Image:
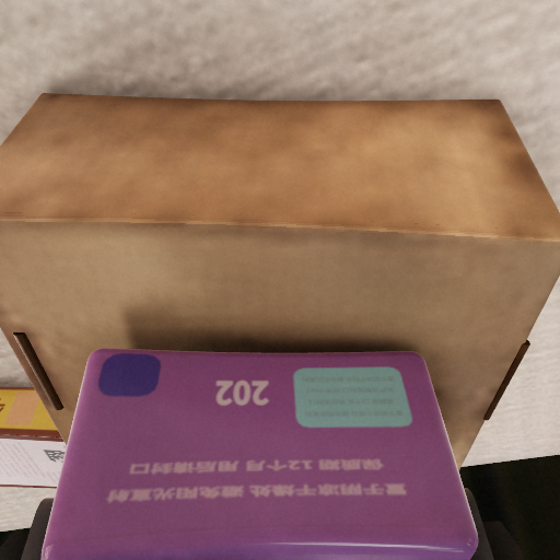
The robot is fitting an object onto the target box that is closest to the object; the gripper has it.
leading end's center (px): (260,423)
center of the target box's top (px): (259,379)
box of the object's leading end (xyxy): [91, 339, 423, 486]
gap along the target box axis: 5 mm
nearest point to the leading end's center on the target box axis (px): (257,398)
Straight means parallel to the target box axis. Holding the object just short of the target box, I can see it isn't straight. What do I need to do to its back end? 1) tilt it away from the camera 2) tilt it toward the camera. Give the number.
1
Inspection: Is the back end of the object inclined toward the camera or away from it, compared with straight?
The back end is inclined 3° toward the camera.
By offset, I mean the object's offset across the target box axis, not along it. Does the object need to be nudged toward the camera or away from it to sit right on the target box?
Toward it
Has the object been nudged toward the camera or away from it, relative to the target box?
Away from it
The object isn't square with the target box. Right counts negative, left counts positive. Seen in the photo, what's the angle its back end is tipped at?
-5°
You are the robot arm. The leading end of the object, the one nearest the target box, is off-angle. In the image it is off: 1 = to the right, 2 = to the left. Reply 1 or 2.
2
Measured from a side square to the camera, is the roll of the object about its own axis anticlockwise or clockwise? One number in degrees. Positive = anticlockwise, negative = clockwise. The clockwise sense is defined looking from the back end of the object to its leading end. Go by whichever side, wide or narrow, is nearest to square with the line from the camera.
1
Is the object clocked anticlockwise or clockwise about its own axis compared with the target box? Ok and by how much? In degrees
1° clockwise
